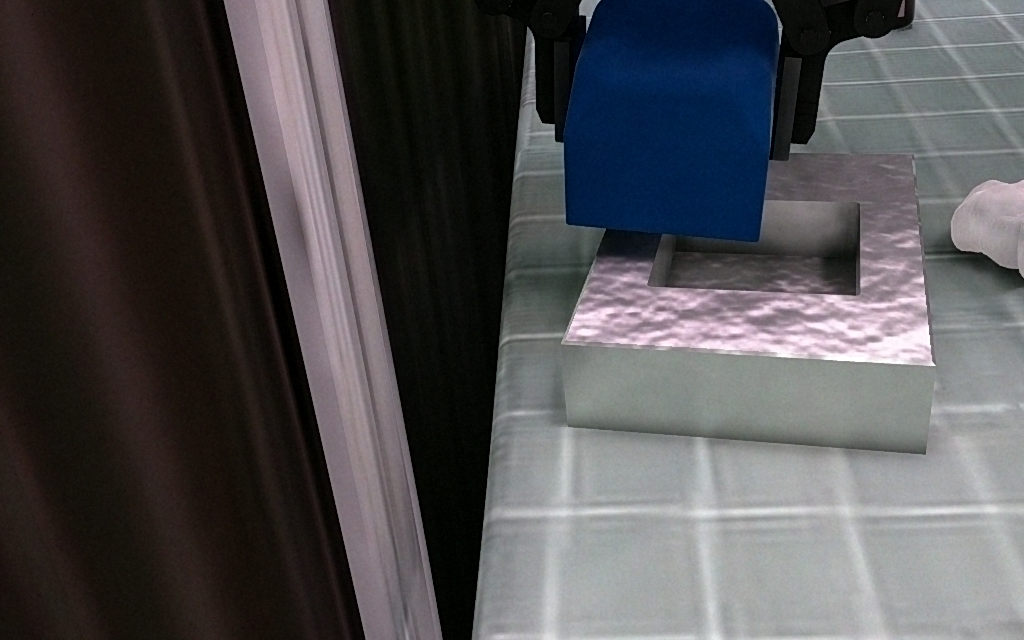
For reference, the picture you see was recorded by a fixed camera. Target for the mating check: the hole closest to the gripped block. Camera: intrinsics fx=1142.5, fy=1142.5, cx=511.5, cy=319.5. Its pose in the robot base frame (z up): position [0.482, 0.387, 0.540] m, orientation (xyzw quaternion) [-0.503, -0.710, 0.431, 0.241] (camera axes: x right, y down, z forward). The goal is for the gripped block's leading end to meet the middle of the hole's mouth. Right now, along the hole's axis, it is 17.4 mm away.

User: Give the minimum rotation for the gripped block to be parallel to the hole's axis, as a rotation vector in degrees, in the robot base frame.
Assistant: [7, -11, 0]
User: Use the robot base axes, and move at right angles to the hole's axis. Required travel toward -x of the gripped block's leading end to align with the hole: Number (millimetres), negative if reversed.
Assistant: -10
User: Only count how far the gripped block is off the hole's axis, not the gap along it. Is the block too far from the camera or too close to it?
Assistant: Too far from the camera, by 17 mm.
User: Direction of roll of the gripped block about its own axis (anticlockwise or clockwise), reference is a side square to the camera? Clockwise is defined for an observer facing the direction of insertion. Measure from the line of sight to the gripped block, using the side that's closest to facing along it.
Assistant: Clockwise
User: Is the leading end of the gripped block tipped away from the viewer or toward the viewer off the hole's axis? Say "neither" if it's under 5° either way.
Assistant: Away
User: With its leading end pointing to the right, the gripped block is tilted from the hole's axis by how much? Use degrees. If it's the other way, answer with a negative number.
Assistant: -4
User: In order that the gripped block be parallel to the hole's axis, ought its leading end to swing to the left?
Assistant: No
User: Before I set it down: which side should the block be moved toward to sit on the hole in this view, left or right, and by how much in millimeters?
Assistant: Right, 29 millimeters
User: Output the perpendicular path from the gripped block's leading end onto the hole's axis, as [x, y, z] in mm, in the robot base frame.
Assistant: [9.7, 32.4, 0.0]
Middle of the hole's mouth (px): (758, 242)
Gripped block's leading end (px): (671, 176)
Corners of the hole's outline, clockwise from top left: (673, 197), (859, 202), (860, 295), (646, 286)
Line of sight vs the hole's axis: 62°
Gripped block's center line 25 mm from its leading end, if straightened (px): (670, 107)
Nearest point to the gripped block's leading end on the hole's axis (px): (759, 195)
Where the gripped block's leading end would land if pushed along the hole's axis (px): (672, 221)
